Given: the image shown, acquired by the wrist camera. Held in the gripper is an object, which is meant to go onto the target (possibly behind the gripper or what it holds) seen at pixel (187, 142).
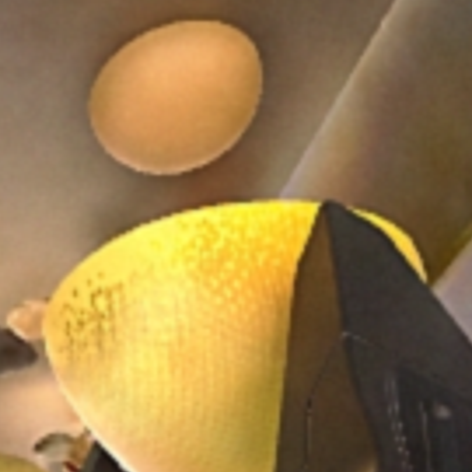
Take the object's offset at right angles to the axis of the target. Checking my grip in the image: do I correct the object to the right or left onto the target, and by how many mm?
Left, 2.0 mm
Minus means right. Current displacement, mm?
-2.0 mm
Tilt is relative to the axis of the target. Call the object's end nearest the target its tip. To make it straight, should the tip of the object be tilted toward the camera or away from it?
The tip should be tilted 4° away from the camera.
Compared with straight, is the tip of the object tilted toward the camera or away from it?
The tip is tilted 4° toward the camera.
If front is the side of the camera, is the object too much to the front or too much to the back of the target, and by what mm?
Too much to the back, 1.4 mm.
